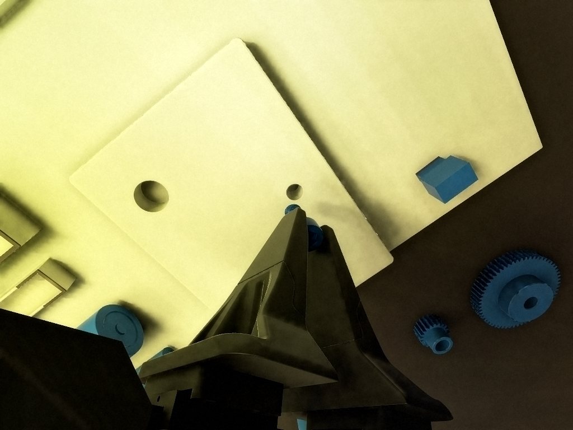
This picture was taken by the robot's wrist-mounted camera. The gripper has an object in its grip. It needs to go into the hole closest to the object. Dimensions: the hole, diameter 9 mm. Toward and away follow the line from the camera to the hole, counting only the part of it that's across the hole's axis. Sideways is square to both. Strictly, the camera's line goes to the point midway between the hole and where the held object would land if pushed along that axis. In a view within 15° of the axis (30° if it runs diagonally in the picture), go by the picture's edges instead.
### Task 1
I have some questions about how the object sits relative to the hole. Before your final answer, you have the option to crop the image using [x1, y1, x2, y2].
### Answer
[240, 150, 340, 250]
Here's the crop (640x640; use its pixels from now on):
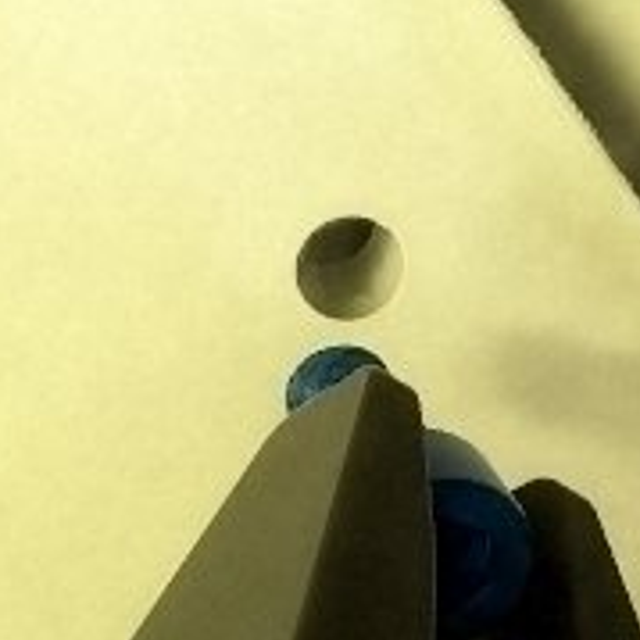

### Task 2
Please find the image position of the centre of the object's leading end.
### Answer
(337, 391)

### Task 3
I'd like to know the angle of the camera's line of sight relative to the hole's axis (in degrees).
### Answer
21

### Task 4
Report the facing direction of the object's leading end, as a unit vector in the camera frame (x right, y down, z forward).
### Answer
[-0.22, -0.41, 0.88]

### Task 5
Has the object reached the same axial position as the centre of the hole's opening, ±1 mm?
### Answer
no

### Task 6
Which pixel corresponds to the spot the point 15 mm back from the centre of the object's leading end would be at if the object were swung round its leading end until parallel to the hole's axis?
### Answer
(369, 471)

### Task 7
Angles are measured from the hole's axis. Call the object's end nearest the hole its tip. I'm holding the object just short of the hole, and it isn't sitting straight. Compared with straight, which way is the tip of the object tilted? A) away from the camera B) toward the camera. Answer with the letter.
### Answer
B

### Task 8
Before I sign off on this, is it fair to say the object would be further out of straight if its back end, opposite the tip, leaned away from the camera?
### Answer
Yes

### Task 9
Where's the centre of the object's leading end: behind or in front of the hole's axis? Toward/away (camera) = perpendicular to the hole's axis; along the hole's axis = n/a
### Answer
behind

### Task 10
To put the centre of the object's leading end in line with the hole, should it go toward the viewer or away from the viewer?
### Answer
toward

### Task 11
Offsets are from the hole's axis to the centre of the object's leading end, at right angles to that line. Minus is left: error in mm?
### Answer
-5 mm

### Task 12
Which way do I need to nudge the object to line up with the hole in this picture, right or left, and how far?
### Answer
Right, 5 mm

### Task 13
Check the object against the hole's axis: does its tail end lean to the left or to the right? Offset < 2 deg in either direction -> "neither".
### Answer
right

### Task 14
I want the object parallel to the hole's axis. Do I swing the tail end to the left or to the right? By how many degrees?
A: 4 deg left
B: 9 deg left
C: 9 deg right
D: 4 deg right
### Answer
A
